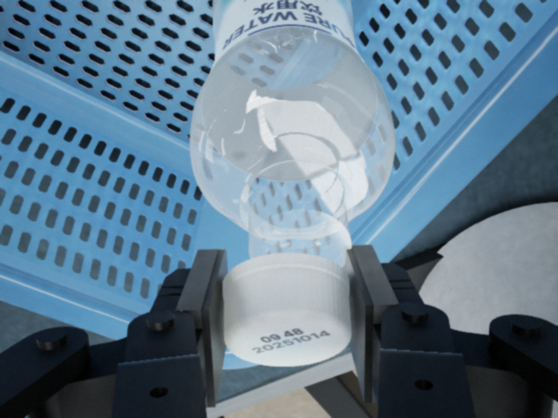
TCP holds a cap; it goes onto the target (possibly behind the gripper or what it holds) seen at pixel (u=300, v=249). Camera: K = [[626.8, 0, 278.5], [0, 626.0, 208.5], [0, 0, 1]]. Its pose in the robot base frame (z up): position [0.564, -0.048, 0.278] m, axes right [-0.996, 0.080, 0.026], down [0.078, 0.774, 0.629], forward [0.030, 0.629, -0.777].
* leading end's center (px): (285, 285)
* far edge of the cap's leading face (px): (288, 314)
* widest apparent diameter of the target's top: 103 px
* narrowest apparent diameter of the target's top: 76 px
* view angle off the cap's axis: 60.8°
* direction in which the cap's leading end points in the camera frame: [-0.03, -0.81, 0.59]
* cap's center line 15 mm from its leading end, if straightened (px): (288, 334)
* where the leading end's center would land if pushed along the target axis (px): (284, 269)

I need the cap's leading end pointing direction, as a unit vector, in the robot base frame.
[-0.02, -0.25, -0.97]

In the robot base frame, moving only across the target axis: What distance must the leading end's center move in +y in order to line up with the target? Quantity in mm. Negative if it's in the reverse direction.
-6.3

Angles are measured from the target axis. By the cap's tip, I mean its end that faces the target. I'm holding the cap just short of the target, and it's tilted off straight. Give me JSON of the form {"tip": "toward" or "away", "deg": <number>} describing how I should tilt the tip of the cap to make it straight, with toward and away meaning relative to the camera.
{"tip": "away", "deg": 14.7}

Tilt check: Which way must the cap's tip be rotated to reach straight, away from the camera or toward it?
The tip must be rotated 14.7° away from the camera.

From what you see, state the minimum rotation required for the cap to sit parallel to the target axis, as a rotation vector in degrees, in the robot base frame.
[15, -1, 0]

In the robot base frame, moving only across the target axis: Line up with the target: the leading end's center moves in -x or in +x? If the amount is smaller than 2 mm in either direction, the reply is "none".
-x

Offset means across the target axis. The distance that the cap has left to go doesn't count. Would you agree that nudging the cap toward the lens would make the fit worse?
No

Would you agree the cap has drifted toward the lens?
No
